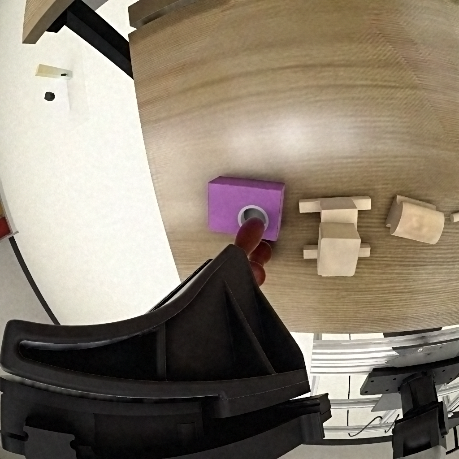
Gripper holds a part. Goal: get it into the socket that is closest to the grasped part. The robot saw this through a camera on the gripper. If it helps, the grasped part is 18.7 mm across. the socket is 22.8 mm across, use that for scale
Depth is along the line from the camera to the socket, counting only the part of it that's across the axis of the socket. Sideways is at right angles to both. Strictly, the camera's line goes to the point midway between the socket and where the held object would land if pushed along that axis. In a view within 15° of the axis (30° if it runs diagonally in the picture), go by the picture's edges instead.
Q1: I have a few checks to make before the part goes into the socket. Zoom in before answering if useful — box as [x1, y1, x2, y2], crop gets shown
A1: [220, 180, 320, 280]
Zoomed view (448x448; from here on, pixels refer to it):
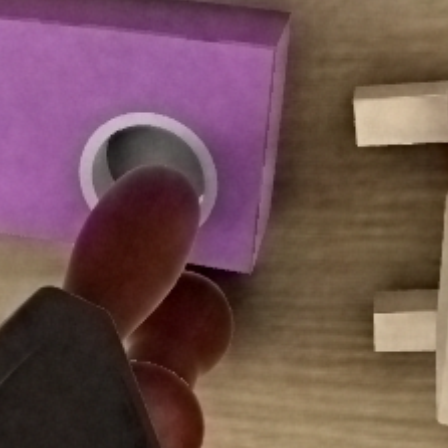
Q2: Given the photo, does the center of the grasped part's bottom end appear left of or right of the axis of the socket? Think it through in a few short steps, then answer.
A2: Leading end at [157, 203], socket at [147, 179]
Gap along the axis ≈ 8.6 mm
Pushed straight in, it lands at [167, 186]
Its miss has a component of 20.7 px right
Scale that way ≈ 5.11 px/mm
Offset = 20.7 / 5.11 = 4.1 mm
Final answer: Right
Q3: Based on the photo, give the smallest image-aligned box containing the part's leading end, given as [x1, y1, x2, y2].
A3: [114, 161, 201, 243]
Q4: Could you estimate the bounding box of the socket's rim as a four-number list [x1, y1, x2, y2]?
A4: [91, 125, 204, 232]
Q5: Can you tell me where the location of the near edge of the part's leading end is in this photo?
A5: [178, 168]
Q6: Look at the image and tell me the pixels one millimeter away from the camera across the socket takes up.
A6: 4.6
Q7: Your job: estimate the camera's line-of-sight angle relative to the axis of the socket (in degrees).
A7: 26
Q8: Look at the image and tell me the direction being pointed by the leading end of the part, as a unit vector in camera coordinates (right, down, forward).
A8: [0.32, -0.41, 0.85]
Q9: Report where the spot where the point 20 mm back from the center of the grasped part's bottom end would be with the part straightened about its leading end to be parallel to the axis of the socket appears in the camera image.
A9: [132, 249]
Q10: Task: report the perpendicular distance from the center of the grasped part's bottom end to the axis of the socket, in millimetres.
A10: 4.2
